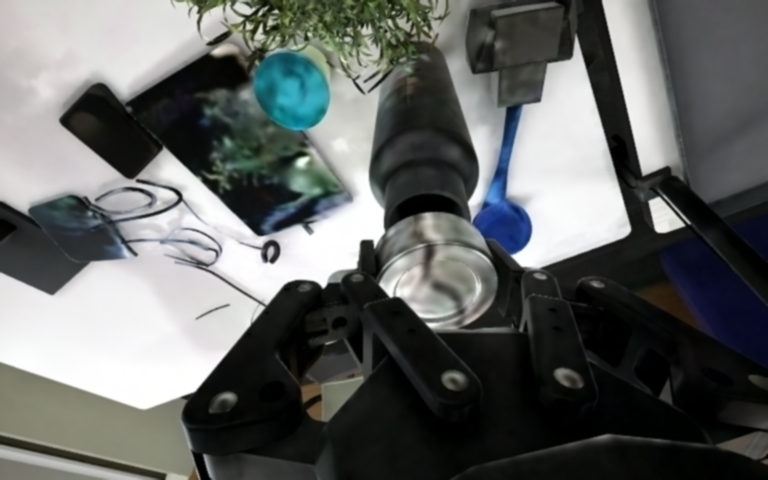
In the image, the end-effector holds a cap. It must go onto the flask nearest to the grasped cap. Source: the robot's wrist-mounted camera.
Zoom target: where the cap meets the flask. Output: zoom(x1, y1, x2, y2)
zoom(330, 150, 500, 320)
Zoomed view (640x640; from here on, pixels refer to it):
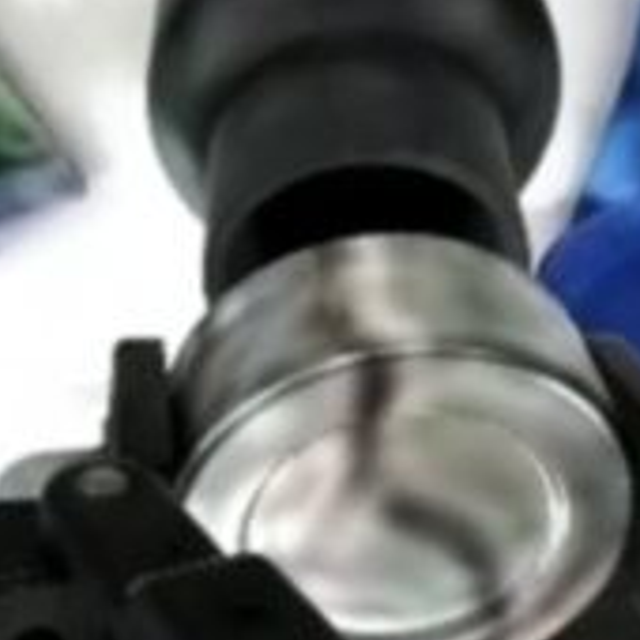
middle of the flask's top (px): (364, 282)
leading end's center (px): (371, 414)
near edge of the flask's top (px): (353, 146)
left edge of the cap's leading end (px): (161, 445)
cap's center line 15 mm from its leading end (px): (390, 492)
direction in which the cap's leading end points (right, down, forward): [-0.05, -0.58, 0.81]
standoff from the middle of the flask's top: 26.8 mm
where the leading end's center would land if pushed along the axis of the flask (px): (360, 282)
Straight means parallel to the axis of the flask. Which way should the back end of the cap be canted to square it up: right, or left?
It should be canted left.
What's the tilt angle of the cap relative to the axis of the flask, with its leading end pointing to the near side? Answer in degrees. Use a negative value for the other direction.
-7
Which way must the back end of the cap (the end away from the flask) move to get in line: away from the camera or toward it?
Away from the camera
